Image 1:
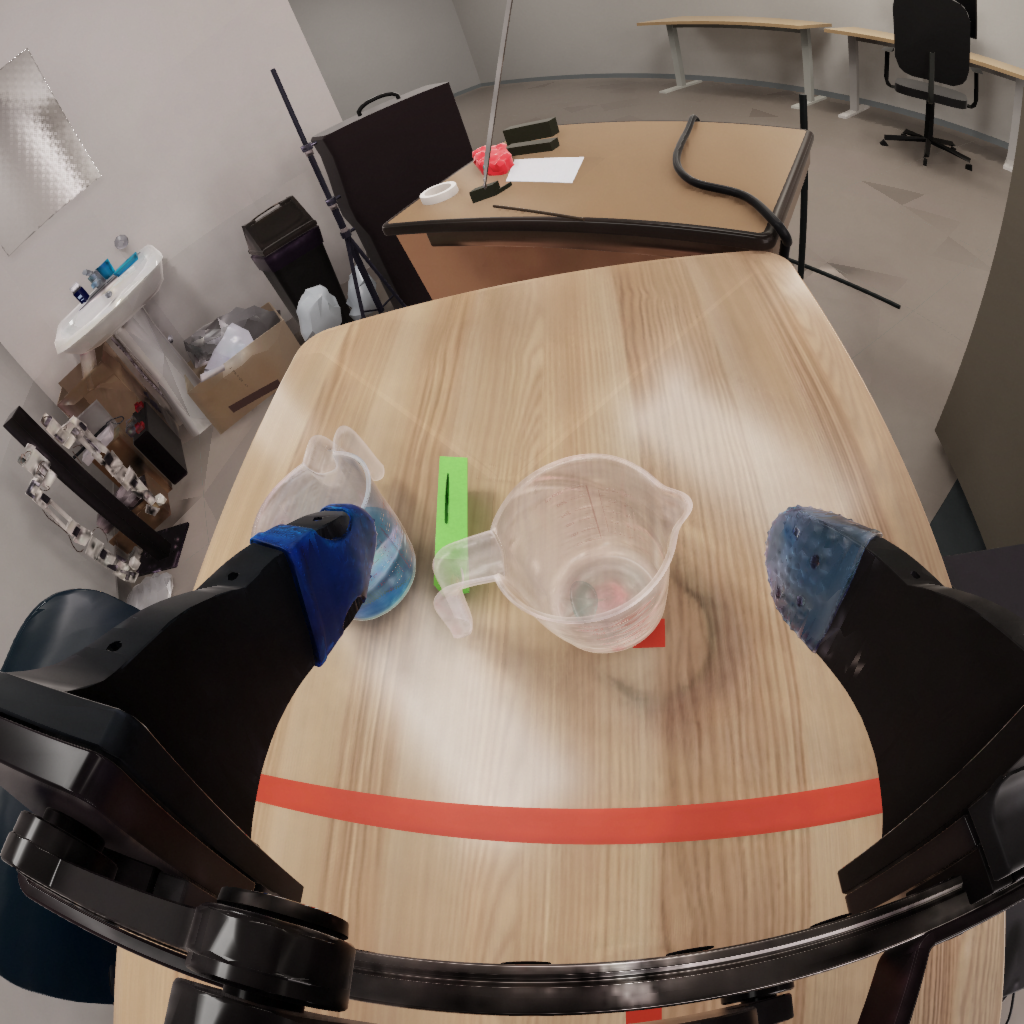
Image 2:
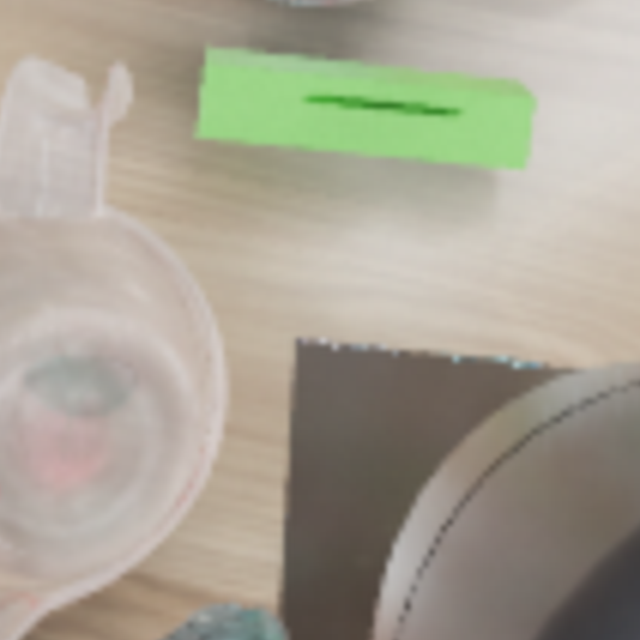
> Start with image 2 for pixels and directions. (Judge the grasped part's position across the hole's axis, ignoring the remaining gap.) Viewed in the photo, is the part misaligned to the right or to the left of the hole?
Left
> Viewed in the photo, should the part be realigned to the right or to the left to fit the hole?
Right
